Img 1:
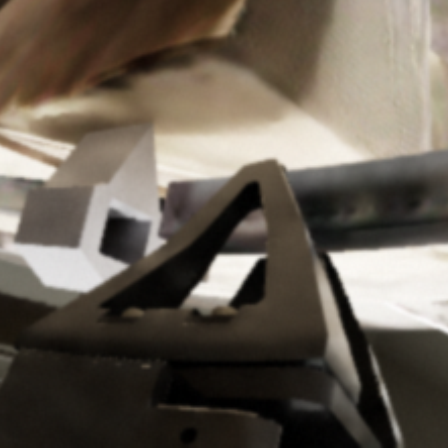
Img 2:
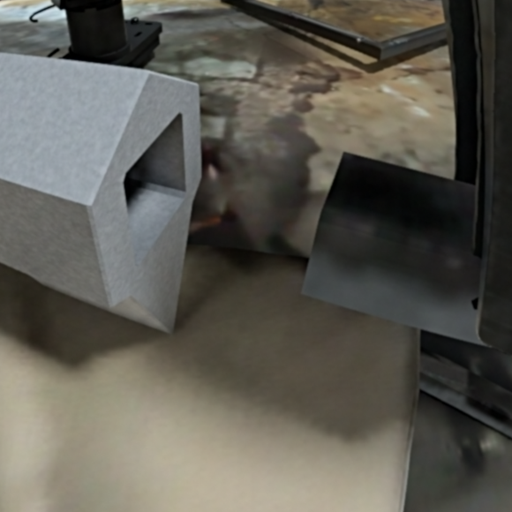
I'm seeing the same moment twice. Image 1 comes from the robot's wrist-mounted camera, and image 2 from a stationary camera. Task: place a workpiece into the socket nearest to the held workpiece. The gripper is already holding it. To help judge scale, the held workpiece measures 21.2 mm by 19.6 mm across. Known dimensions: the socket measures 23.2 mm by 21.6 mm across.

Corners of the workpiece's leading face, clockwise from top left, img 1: (169, 179), (204, 203), (195, 256), (157, 236)
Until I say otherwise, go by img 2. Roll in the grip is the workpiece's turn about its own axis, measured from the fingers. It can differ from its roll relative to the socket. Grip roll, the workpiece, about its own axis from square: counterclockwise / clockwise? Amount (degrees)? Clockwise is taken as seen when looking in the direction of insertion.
Counterclockwise, 21°
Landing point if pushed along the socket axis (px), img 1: (118, 220)
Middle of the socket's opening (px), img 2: (159, 188)
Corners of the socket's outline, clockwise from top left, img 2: (182, 108), (186, 196), (136, 269), (122, 176)
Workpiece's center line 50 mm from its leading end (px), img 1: (324, 211)
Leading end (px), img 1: (182, 219)
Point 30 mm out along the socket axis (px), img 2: (318, 226)
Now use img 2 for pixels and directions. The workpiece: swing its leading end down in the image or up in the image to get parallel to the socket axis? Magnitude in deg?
Down, 3°
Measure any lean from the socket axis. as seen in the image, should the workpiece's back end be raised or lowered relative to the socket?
it should be raised.
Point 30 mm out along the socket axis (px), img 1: (189, 235)
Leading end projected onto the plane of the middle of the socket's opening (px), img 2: (173, 186)
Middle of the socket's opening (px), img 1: (126, 234)
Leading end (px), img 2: (324, 221)
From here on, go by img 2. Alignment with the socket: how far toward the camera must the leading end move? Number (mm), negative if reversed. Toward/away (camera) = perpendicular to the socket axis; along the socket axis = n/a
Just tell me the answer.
7
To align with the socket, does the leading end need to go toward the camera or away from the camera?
Toward
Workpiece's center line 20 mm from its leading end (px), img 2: (426, 250)
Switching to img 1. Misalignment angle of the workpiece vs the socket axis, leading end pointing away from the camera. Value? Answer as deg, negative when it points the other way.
-3
